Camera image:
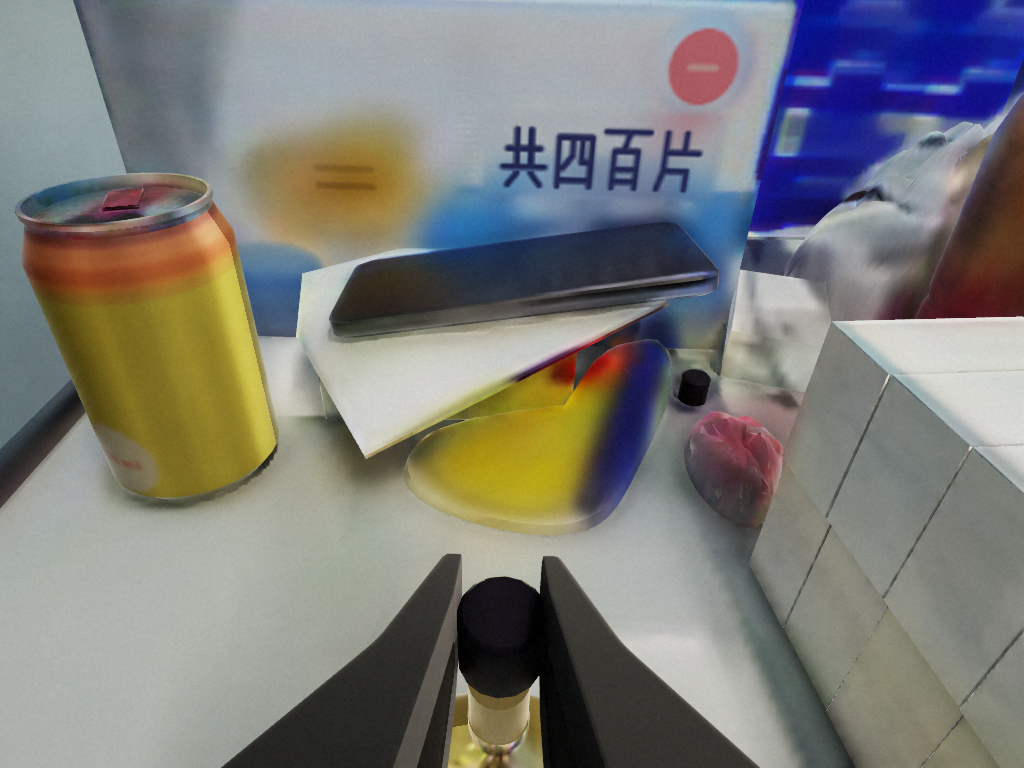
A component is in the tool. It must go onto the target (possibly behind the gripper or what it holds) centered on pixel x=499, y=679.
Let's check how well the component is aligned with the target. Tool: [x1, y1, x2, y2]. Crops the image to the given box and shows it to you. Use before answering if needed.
[400, 568, 600, 768]
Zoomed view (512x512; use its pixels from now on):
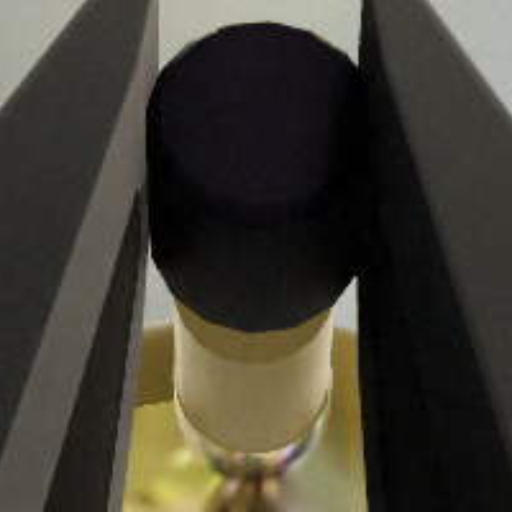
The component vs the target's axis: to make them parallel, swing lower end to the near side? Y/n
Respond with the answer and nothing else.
Yes
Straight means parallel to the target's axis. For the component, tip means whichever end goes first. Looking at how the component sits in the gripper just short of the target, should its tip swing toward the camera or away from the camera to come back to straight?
Its tip should swing 3° toward the camera.
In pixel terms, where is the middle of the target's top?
(254, 284)
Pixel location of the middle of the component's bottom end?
(257, 228)
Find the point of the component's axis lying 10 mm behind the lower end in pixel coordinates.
(260, 144)
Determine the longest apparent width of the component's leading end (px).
220
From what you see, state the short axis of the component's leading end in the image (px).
204
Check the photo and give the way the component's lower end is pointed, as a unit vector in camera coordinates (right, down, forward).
[-0.03, 0.81, 0.59]
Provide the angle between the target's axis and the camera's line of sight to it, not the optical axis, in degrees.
31
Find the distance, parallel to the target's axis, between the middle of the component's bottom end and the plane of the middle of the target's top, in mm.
6.9 mm
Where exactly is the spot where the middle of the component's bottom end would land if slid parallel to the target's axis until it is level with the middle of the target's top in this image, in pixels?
(256, 285)
